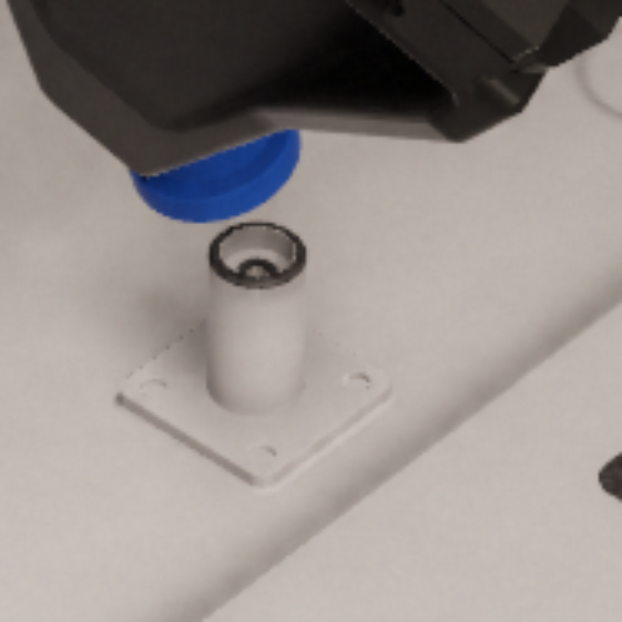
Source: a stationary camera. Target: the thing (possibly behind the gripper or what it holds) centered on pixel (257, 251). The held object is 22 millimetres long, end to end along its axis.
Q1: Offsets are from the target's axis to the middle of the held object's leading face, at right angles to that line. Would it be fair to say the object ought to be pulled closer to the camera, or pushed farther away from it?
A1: pushed
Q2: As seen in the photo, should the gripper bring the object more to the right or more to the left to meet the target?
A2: It should bring it more to the right.
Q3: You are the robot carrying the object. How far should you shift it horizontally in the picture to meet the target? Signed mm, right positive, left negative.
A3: +4 mm
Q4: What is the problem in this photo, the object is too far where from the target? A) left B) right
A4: A
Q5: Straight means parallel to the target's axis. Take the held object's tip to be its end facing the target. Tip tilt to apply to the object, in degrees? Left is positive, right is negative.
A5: +13°
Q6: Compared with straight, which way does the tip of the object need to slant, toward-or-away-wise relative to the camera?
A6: Toward the camera
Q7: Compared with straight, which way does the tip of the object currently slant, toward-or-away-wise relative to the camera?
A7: Away from the camera
